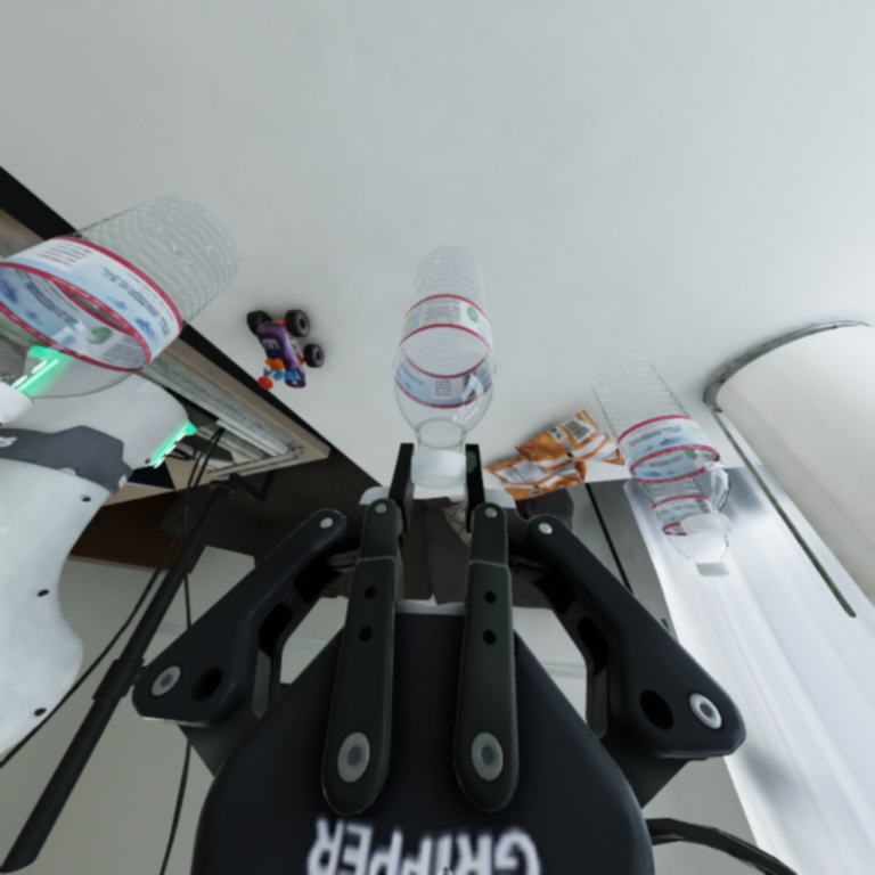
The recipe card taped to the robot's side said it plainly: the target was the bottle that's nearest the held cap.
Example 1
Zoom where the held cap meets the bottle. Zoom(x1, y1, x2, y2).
zoom(380, 400, 500, 520)
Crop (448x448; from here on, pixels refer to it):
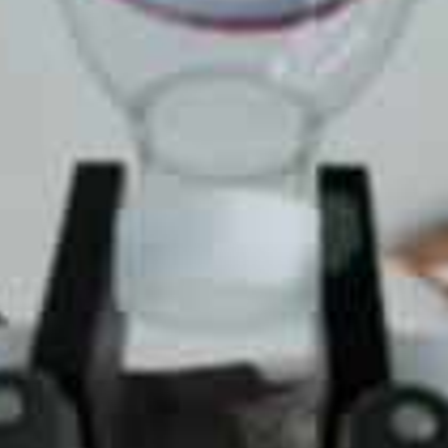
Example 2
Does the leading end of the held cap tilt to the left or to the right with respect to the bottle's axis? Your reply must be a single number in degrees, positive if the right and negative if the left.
-0.8
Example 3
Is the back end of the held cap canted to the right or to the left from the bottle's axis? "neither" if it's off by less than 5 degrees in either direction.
neither
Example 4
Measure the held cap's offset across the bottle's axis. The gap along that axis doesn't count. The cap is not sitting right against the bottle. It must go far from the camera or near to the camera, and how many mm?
Near to the camera, by 2.3 mm.
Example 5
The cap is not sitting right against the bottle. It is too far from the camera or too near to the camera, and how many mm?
Too far from the camera, by 2.3 mm.
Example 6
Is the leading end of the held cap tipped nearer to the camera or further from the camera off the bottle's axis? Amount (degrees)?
nearer, 11.4 degrees
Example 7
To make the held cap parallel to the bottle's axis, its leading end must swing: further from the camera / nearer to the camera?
further
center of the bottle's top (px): [221, 194]
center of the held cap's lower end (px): [220, 224]
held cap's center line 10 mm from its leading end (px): [217, 298]
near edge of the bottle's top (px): [224, 145]
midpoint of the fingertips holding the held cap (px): [223, 224]
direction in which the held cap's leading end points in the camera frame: [0.04, -0.91, 0.41]
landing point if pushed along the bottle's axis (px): [221, 204]
